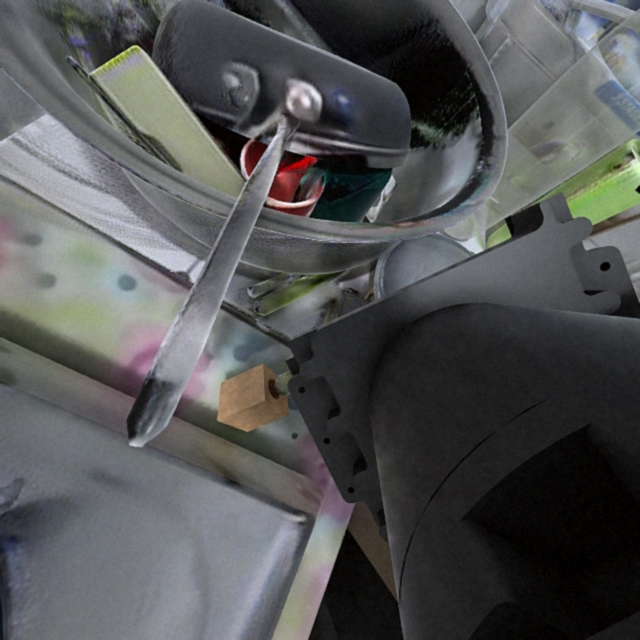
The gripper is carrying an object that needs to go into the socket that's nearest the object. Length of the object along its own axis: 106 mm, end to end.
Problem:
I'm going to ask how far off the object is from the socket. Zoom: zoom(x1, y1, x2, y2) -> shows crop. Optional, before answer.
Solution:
zoom(220, 340, 320, 440)
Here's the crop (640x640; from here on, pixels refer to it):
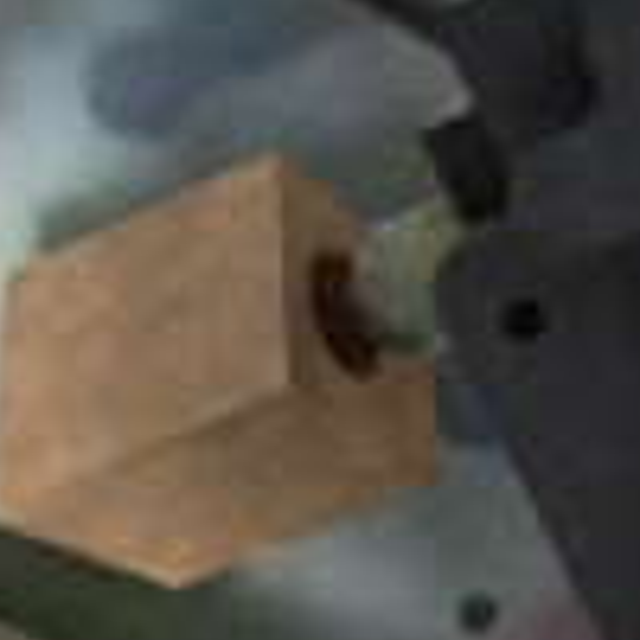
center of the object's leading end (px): (360, 306)
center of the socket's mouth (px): (345, 312)
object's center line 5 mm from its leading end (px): (397, 290)
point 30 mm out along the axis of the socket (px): (568, 215)
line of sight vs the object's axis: 65.8°
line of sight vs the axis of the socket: 64.2°
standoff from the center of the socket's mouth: 1.3 mm
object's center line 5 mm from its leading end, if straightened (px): (396, 290)
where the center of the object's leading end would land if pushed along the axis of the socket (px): (351, 310)

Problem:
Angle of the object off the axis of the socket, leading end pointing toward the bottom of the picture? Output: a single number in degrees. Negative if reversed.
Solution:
-0.1

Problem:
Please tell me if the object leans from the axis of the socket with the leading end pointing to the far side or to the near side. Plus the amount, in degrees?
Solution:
near side, 1.1°
